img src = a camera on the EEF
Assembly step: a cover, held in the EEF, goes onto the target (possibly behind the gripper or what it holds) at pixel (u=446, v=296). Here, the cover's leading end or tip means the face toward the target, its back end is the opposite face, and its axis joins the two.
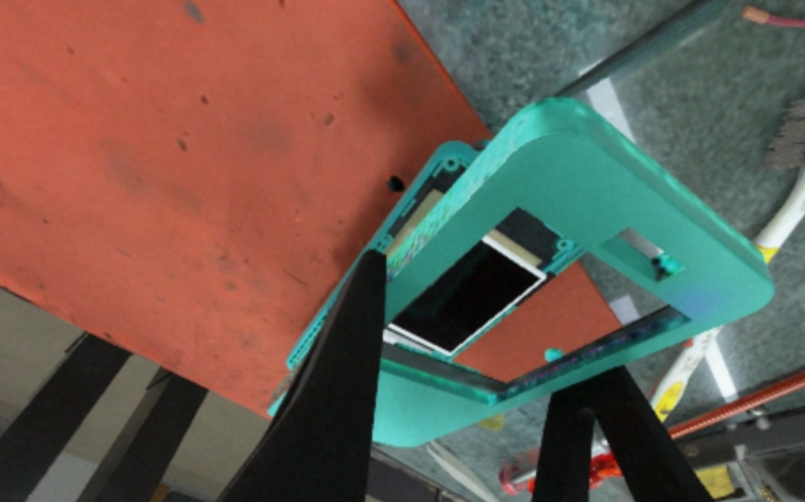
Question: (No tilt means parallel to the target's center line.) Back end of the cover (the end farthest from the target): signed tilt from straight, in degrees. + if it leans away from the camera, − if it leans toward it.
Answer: 10.7°
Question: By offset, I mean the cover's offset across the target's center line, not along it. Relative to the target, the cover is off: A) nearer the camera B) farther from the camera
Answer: A
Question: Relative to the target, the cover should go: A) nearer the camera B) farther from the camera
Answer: B
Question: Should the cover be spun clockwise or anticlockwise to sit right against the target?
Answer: clockwise
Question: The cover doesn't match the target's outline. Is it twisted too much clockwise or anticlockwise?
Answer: anticlockwise
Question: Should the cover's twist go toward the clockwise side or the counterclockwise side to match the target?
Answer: clockwise
